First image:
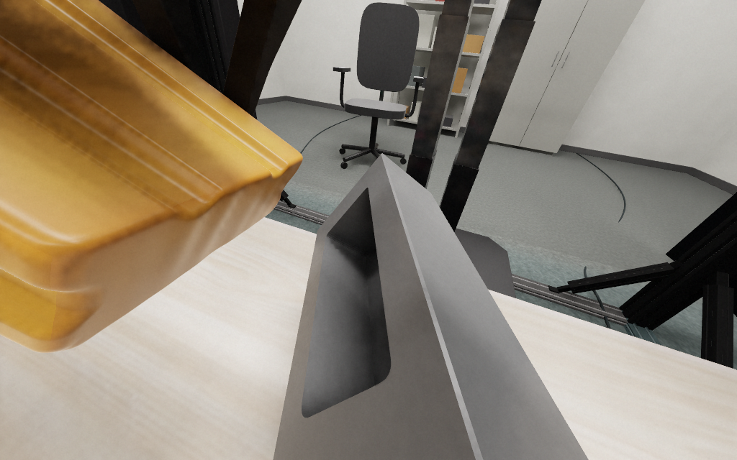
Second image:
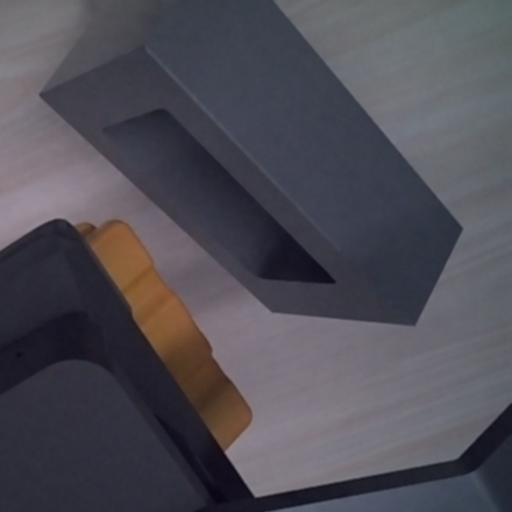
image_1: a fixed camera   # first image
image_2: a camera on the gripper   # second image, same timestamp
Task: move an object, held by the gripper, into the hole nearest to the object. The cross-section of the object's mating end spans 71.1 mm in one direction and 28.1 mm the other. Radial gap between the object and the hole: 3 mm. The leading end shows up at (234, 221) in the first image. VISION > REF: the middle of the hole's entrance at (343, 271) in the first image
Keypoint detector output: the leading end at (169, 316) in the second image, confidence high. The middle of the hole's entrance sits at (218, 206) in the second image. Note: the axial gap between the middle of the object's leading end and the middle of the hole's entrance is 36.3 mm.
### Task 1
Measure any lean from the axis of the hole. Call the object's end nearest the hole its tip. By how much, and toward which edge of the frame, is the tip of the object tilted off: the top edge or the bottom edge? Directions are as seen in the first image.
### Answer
7.8° toward the bottom edge
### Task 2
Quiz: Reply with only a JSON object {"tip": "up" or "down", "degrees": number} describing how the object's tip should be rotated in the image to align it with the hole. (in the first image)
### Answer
{"tip": "up", "degrees": 7.8}
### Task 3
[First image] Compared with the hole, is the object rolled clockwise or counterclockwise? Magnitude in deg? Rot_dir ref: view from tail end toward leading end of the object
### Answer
Counterclockwise, 1.3°
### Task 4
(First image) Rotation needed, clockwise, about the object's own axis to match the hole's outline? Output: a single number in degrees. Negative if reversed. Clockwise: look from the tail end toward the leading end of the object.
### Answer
1.3
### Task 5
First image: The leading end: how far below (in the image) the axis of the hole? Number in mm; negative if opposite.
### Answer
1.0
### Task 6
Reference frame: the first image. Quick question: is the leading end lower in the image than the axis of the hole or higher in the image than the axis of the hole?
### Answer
Lower
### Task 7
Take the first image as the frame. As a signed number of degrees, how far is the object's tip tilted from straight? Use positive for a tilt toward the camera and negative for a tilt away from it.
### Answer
+14.0°
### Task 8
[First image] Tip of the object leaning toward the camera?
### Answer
Yes
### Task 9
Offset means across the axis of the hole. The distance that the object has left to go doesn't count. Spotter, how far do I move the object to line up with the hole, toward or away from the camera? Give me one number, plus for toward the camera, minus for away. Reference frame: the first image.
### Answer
-4.1 mm
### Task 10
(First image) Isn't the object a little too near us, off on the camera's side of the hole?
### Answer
Yes
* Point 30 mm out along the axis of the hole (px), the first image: (258, 229)
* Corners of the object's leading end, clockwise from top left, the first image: (69, 258), (308, 158), (276, 212), (62, 370)
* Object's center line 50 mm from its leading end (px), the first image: (41, 93)
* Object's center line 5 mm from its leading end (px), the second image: (156, 327)
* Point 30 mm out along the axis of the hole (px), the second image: (167, 289)
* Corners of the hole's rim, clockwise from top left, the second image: (97, 128), (164, 107), (339, 284), (259, 281)
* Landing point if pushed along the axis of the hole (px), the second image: (230, 213)
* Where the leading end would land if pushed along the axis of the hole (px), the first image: (346, 276)
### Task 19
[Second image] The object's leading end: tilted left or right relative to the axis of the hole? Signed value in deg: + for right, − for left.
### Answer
15.1
